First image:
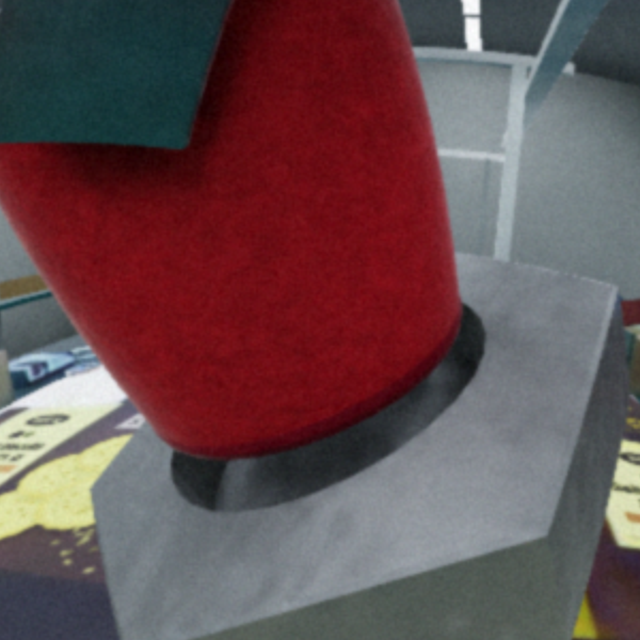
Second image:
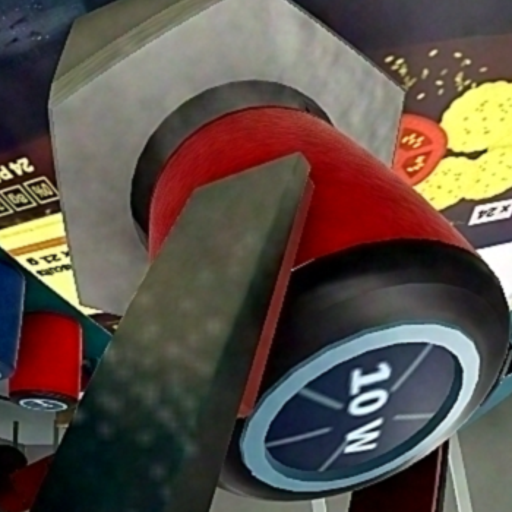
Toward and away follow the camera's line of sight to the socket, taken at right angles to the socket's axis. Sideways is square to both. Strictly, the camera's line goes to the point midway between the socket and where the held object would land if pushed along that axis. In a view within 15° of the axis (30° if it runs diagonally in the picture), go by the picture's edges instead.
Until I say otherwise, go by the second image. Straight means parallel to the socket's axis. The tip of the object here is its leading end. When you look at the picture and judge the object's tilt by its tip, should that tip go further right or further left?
The tip should go further left.

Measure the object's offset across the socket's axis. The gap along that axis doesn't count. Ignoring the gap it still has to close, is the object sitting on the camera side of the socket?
No

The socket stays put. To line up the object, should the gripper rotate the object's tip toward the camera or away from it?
Rotate the tip 5° toward the camera.

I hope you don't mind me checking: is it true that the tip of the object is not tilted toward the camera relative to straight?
Yes
